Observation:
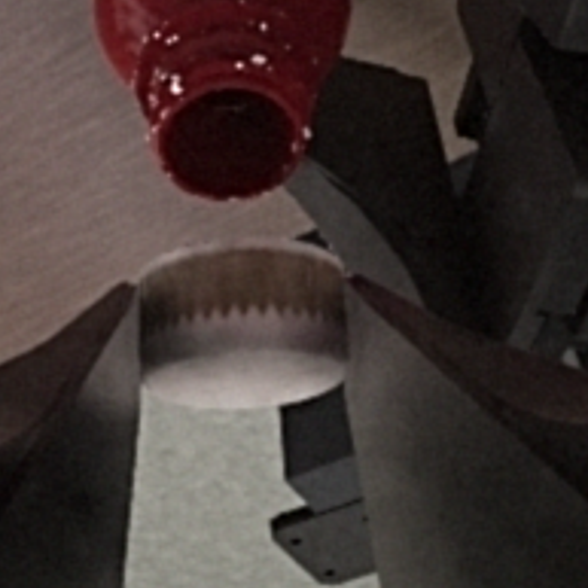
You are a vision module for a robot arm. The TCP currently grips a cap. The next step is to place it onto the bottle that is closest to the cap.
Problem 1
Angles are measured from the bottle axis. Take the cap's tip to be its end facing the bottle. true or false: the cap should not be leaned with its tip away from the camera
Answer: false
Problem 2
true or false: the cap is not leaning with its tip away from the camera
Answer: true
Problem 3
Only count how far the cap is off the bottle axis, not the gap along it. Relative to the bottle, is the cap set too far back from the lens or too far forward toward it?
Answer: Too far back from the lens, 5.2 mm.
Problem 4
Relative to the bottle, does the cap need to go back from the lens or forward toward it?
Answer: Forward toward the lens, 5.2 mm.
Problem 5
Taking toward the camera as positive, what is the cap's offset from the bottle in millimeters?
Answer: -5.2 mm
